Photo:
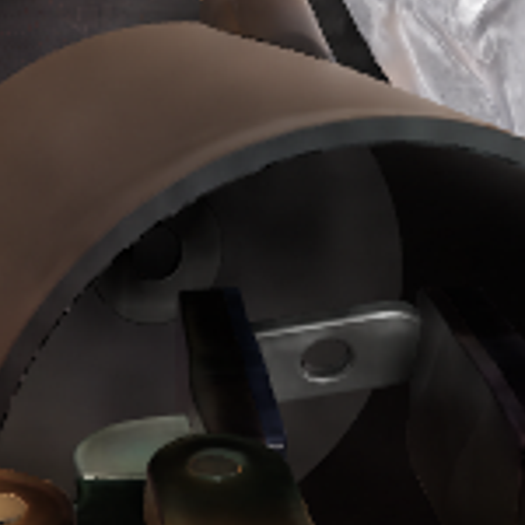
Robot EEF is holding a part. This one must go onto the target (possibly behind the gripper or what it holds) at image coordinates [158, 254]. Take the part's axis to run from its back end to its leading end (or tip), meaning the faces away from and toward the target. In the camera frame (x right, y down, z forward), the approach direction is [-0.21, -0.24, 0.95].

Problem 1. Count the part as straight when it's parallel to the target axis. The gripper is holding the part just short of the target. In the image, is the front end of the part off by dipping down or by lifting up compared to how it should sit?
up
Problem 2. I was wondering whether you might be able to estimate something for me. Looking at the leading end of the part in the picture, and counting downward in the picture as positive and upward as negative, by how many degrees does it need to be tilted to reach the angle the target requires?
+14°
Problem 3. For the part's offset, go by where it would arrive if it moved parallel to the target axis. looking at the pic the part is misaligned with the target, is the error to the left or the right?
to the right
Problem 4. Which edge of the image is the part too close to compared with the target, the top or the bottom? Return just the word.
bottom
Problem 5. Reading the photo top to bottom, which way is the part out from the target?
Toward the bottom
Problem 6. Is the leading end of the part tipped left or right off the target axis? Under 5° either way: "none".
right
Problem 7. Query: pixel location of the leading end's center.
(321, 346)
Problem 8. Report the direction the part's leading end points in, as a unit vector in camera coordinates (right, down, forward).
[0.00, -0.47, 0.88]
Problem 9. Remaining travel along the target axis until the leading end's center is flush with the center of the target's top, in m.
0.0338 m
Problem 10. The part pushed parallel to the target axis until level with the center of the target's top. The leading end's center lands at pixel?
(222, 265)
